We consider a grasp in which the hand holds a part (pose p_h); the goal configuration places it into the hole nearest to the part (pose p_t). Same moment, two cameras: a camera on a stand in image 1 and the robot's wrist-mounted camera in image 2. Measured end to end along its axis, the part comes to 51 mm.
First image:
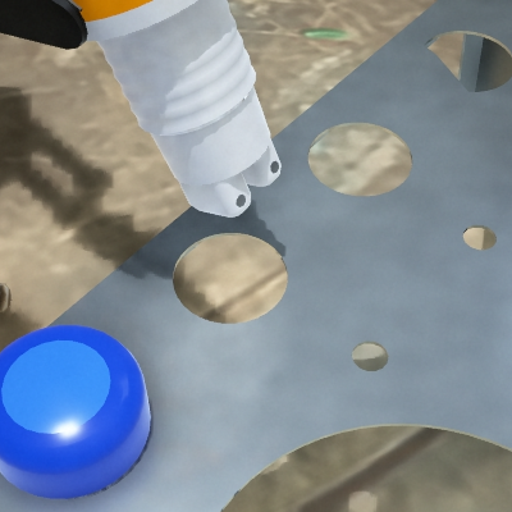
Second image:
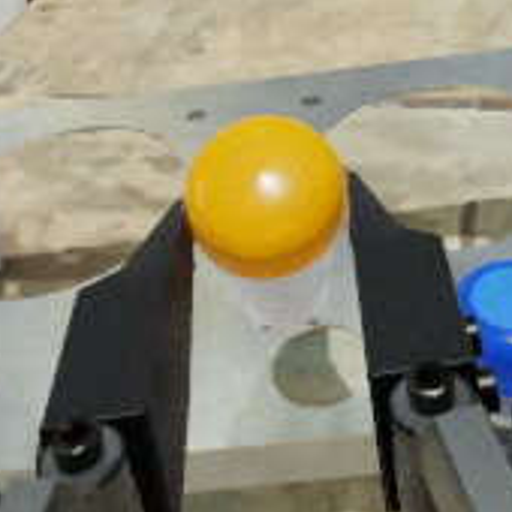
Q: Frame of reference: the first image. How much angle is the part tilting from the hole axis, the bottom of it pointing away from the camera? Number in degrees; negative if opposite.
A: -14.1
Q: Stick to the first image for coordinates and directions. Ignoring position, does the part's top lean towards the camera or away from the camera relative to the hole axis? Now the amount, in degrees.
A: 14.1° away
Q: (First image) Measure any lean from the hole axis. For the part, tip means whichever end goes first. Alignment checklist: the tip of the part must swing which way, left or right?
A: left
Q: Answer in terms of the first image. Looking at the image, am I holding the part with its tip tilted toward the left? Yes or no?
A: No
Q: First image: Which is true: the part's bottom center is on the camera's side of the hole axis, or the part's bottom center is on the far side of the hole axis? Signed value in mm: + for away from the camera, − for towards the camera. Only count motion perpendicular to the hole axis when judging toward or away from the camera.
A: 3.8
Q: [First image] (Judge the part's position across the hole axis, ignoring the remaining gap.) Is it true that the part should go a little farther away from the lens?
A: No
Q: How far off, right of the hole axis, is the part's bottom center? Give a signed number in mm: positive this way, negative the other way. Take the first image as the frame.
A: 2.1
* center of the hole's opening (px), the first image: (230, 276)
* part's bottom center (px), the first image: (239, 193)
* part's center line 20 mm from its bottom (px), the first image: (195, 95)
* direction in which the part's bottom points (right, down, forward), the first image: [0.36, 0.71, 0.60]
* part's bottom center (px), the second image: (288, 301)
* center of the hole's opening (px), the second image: (322, 364)
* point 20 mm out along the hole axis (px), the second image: (308, 289)
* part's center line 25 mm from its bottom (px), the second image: (276, 244)
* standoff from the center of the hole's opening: 18.3 mm
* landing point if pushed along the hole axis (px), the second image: (302, 370)
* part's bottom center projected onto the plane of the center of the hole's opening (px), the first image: (241, 260)
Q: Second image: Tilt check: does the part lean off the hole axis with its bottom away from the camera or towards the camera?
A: away
